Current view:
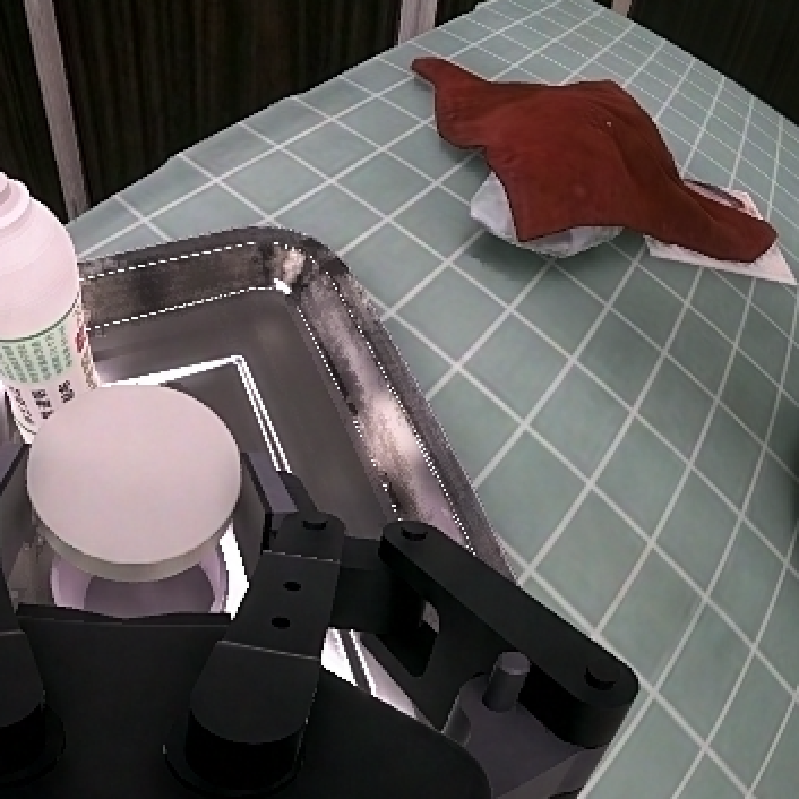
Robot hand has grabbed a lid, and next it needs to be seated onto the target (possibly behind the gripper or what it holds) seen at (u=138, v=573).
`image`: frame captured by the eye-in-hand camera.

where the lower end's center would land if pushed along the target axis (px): (136, 501)
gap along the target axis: 9.4 mm
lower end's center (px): (133, 488)
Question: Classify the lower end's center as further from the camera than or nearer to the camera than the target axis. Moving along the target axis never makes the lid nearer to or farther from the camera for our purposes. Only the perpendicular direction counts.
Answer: further
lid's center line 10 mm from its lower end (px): (134, 467)
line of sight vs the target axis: 15.4°
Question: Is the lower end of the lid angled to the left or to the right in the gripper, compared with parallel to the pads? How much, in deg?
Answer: right, 0.2°
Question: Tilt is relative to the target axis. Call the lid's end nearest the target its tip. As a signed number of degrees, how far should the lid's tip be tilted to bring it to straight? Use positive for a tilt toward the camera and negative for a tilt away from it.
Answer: -6.2°
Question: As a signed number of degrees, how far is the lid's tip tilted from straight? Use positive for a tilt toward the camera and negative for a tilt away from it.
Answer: +6.2°
